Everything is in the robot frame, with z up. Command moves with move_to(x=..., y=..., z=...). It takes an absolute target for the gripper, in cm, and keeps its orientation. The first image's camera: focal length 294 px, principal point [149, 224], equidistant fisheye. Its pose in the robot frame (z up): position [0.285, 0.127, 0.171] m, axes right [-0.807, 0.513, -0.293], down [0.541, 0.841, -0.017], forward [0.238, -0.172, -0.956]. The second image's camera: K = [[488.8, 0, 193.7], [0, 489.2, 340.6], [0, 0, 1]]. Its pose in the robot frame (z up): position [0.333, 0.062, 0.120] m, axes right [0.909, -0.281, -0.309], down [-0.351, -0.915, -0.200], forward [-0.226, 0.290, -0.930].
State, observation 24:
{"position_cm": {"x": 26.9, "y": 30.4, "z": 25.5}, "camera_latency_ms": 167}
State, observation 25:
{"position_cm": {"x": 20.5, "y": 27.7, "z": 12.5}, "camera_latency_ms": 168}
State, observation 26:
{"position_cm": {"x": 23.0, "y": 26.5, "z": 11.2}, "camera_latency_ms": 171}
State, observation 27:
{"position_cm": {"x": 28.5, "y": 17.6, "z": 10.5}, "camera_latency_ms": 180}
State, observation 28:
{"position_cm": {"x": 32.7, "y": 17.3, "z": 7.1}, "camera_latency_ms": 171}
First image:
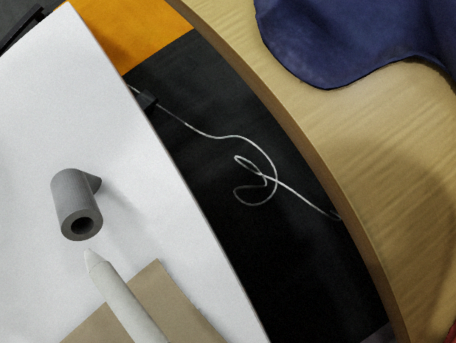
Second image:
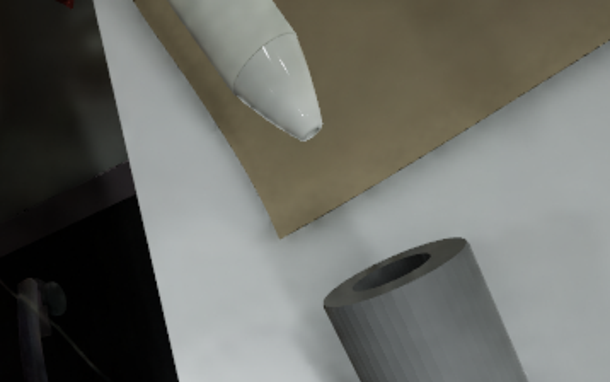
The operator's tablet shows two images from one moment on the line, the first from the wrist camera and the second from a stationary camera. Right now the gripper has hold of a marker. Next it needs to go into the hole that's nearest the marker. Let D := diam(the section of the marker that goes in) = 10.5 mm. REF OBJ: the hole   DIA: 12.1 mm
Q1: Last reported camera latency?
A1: 171 ms
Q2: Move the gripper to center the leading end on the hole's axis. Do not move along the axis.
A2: move_to(x=33.0, y=17.7, z=6.4)
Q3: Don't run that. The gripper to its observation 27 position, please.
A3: move_to(x=28.5, y=17.6, z=10.5)
